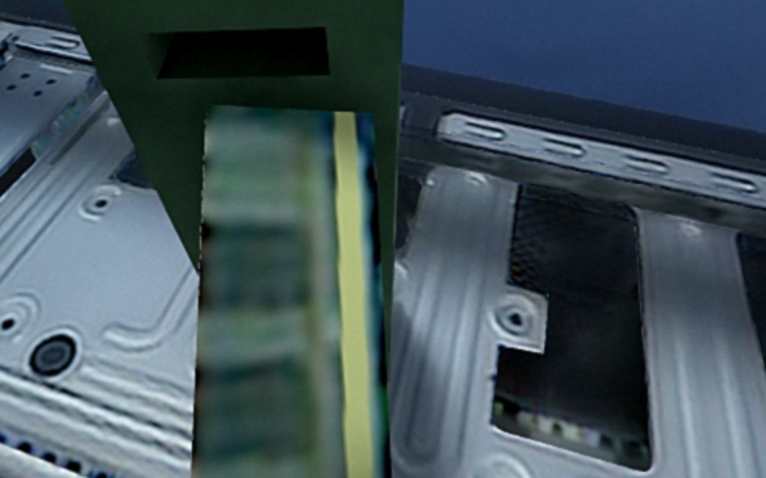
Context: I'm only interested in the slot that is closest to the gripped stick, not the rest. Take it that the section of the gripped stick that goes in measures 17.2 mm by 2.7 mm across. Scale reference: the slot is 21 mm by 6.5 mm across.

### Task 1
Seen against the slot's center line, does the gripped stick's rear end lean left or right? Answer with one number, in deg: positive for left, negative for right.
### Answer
-11
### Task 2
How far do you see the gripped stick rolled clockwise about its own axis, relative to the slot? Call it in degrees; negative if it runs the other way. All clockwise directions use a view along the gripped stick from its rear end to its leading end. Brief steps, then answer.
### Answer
Across its leading end, its midline runs from [206, 107] to [369, 118]
Matched to the slot, that would run from [209, 117] to [373, 108]
So it's rolled about 18° clockwise
Final answer: 18
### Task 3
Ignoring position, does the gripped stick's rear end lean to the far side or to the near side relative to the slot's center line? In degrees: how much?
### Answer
24 deg to the far side
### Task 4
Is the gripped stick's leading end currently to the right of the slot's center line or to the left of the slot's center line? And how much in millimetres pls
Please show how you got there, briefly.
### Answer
Leading end at [290, 113], slot at [236, 54]
Gap along the axis ≈ 9.0 mm
Pushed straight in, it lands at [298, 59]
Its miss has a component of 62.2 px right
Scale that way ≈ 8.87 px/mm
Offset = 62.2 / 8.87 = 7.0 mm
Final answer: 7.0 mm right
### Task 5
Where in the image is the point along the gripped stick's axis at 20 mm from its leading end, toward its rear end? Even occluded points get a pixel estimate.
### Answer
[293, 313]
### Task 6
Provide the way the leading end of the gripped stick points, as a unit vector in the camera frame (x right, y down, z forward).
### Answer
[-0.03, -0.96, 0.27]
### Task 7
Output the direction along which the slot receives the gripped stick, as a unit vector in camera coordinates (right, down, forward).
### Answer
[0.06, -0.75, 0.65]
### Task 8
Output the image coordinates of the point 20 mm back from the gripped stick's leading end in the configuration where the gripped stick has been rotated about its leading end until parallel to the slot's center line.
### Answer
[265, 285]
